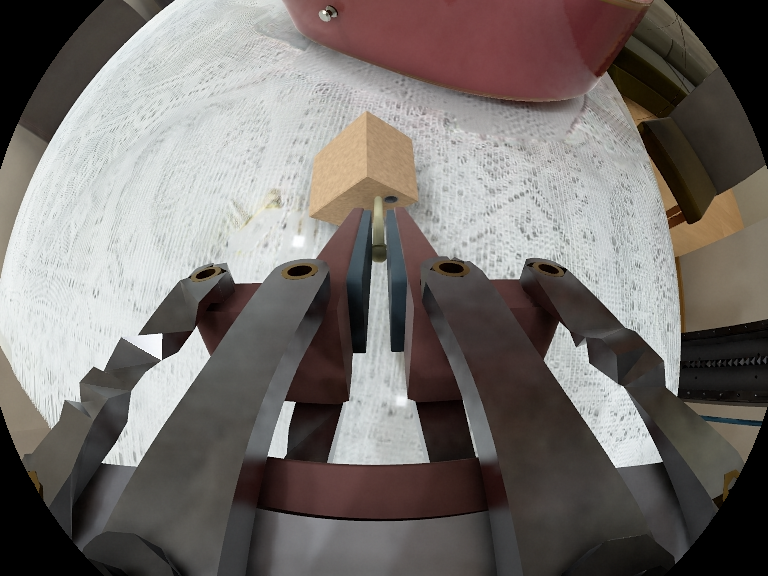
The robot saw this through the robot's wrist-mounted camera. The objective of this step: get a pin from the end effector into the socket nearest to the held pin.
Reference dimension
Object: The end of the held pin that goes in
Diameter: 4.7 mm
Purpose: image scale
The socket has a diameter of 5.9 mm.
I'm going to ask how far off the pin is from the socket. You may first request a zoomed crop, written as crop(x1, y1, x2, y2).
crop(340, 170, 440, 270)
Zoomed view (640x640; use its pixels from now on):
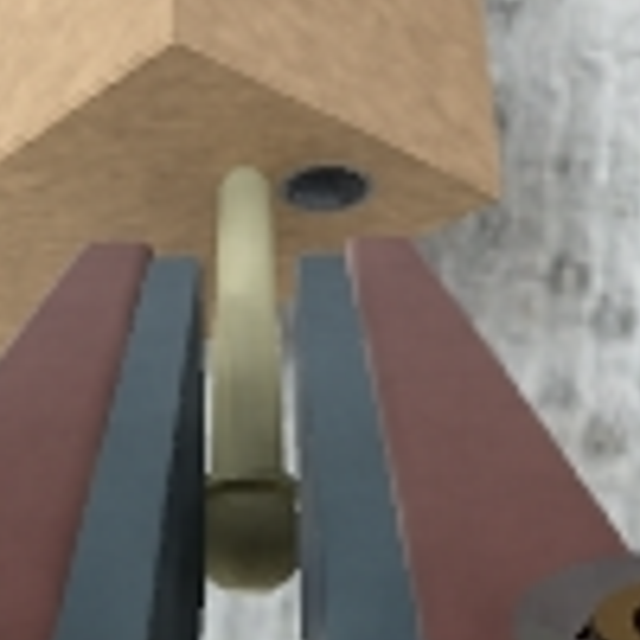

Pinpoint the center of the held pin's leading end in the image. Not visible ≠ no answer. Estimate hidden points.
(245, 176)

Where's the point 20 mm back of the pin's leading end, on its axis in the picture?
(247, 442)

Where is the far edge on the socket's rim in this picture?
(326, 209)

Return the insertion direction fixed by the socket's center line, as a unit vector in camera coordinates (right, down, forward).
[-0.04, -0.98, 0.20]

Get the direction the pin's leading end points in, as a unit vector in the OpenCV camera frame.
[-0.02, -0.98, 0.22]

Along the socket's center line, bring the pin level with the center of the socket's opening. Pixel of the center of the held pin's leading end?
(245, 173)

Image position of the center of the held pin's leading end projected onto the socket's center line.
(326, 192)

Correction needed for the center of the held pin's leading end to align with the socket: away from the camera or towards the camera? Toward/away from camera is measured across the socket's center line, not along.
Away

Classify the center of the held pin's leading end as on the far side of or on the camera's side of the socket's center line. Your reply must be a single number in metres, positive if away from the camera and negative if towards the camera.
-0.0027
